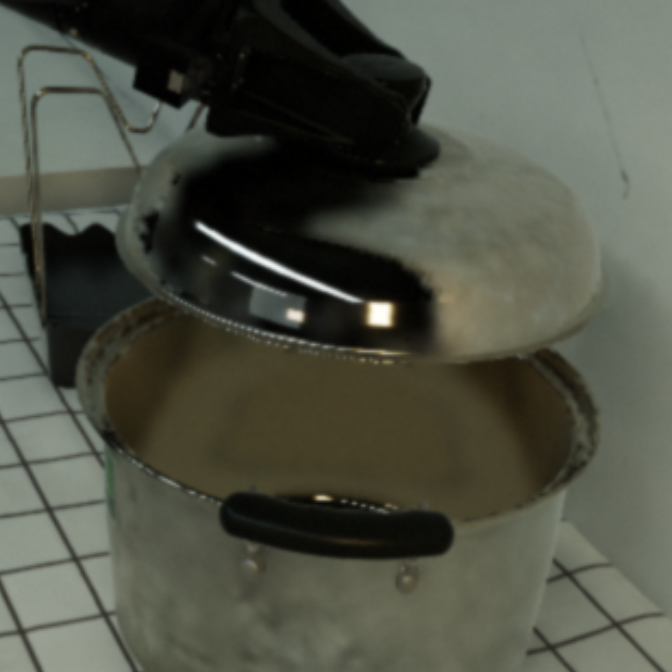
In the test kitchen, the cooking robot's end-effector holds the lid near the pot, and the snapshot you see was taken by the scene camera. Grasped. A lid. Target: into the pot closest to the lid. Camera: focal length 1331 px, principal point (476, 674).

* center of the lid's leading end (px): (368, 250)
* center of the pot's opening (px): (346, 383)
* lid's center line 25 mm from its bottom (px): (373, 194)
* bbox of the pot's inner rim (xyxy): [84, 276, 594, 524]
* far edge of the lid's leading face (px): (375, 166)
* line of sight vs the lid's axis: 68°
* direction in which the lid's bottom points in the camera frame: [-0.13, 0.77, 0.63]
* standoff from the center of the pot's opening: 42.4 mm
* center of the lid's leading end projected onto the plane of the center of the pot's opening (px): (360, 338)
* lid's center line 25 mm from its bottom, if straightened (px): (373, 194)
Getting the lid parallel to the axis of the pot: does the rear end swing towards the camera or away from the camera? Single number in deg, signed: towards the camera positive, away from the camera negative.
0
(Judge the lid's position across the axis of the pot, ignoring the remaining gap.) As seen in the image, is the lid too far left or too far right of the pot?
Too far right
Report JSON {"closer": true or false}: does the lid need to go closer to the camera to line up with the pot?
{"closer": true}
